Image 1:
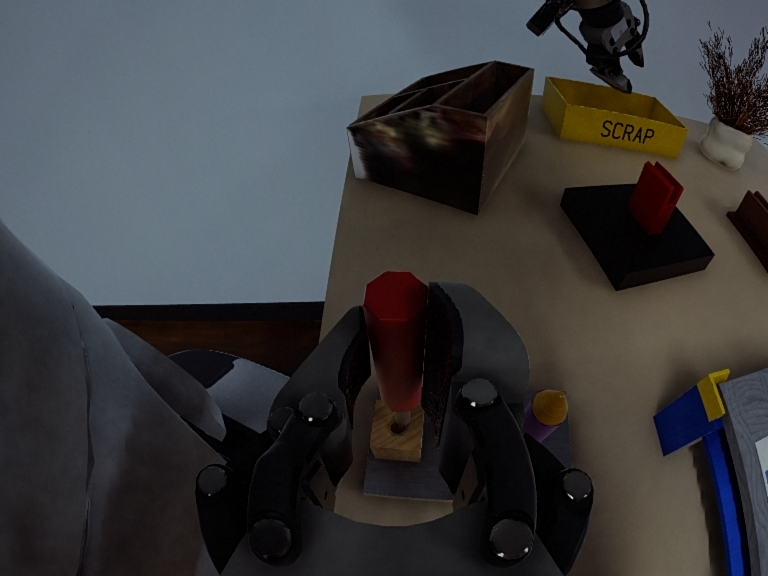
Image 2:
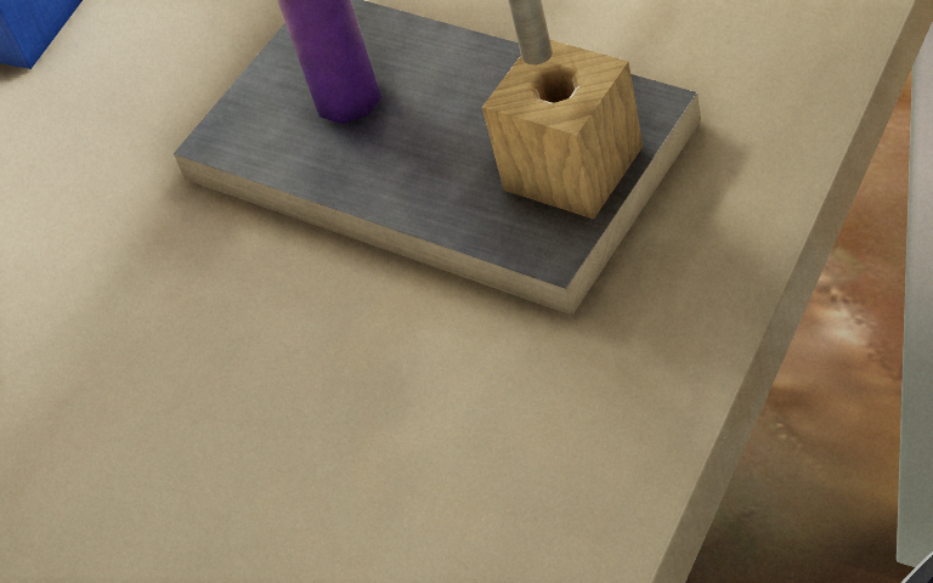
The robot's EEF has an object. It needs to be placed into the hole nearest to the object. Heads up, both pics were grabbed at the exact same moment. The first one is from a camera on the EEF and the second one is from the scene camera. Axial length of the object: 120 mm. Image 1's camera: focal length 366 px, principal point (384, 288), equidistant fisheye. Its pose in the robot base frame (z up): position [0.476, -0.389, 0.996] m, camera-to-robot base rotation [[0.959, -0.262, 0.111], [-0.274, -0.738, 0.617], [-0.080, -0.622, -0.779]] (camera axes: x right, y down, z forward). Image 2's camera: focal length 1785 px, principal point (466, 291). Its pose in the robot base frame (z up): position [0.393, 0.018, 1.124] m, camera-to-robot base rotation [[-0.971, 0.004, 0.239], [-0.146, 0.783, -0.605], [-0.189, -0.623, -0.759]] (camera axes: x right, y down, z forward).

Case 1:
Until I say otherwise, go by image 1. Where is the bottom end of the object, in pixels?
(402, 418)

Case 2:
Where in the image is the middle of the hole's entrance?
(397, 424)

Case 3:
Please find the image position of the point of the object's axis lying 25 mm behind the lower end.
(402, 404)

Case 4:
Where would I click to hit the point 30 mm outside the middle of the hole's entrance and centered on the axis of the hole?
(394, 408)

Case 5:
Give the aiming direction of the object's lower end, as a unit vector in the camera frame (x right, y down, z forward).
[0.06, 0.60, 0.80]

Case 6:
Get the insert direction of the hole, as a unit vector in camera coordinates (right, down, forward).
[0.08, 0.62, 0.78]

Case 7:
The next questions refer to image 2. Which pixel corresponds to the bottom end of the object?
(537, 55)

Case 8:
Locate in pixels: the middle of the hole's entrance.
(555, 83)

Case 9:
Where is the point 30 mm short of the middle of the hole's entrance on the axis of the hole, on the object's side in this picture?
(537, 1)

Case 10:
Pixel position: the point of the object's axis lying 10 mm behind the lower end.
(531, 27)

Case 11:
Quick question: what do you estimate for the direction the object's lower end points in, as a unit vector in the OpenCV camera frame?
[0.19, 0.64, 0.74]

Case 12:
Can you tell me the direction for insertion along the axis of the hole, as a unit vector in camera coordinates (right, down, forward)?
[0.19, 0.62, 0.76]

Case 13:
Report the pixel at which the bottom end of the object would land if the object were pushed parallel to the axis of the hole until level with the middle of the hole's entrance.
(543, 82)

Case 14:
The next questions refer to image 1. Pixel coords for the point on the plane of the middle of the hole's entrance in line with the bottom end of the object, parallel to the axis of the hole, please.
(403, 423)

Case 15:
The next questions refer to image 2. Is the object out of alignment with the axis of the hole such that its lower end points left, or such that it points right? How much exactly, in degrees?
0 degrees

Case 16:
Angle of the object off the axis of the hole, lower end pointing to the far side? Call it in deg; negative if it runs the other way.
-2

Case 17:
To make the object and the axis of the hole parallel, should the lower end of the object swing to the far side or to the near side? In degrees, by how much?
Far side, 2 degrees

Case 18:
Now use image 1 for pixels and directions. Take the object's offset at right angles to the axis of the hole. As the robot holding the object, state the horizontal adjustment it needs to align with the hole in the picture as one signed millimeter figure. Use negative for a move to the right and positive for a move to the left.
+3 mm
